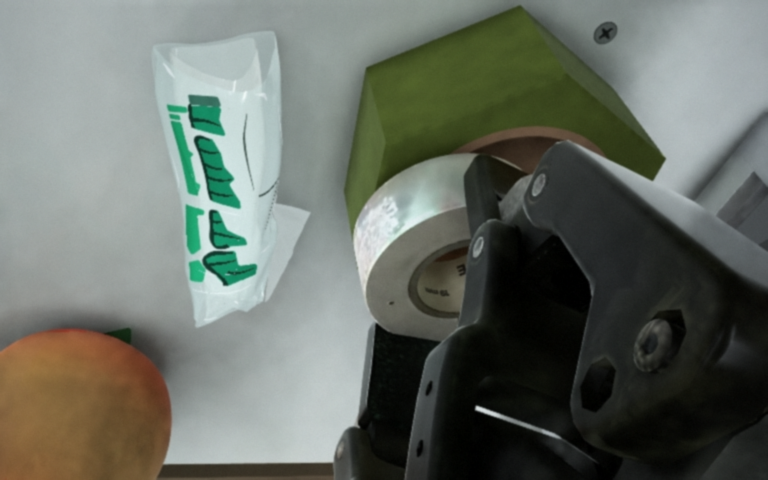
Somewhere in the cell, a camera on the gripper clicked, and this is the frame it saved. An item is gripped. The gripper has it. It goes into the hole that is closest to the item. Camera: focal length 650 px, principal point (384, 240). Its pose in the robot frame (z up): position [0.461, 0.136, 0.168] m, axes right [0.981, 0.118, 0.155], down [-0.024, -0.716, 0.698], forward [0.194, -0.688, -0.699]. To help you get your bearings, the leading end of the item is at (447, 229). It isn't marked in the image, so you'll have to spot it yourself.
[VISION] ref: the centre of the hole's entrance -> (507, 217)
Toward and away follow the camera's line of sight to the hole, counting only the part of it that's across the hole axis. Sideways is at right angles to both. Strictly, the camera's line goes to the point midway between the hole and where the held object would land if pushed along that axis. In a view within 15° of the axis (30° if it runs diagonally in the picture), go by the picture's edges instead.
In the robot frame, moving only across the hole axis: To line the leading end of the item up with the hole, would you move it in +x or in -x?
+x
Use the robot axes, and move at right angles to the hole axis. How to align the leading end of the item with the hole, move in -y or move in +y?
+y
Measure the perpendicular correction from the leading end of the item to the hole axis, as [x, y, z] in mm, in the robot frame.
[17.7, 3.2, 0.0]
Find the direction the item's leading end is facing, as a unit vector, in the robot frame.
[-0.02, -0.01, -1.00]
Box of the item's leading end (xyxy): [353, 152, 539, 293]
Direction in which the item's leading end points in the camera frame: [-0.17, -0.69, 0.70]
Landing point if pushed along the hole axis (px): (446, 226)
